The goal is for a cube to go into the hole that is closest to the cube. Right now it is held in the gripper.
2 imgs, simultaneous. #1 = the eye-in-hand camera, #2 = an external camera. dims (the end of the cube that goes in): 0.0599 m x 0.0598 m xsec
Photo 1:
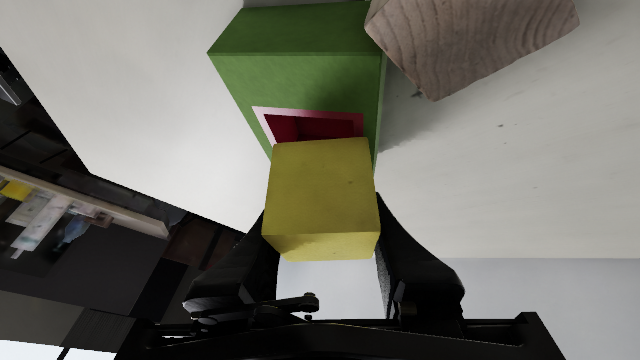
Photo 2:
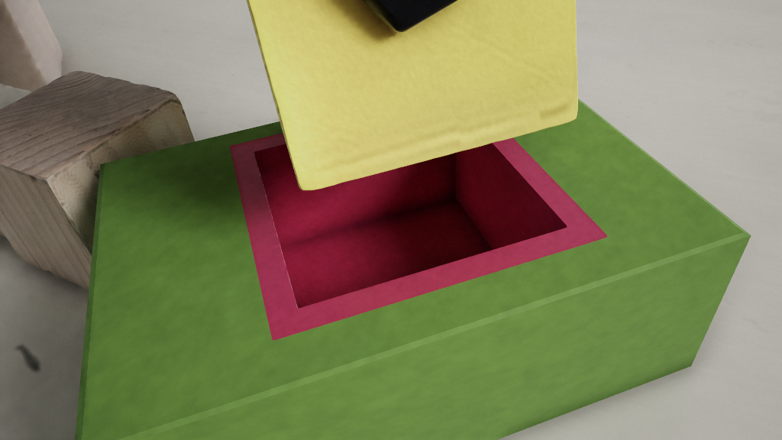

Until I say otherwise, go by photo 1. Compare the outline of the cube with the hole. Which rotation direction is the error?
Clockwise
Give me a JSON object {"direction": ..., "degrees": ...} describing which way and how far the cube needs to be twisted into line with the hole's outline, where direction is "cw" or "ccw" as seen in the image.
{"direction": "ccw", "degrees": 2.4}
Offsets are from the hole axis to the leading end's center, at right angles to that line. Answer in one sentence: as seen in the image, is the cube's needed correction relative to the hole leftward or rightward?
Its needed correction is leftward.
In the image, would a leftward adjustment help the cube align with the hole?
Yes
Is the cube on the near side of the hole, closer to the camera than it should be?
No
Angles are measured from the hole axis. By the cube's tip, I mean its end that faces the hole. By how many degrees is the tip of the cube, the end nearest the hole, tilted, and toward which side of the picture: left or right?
13.4° to the left
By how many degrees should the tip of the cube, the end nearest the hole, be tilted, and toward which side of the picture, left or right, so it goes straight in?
13.4° to the right
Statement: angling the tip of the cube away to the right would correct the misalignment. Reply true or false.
true
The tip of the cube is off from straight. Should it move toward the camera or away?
toward
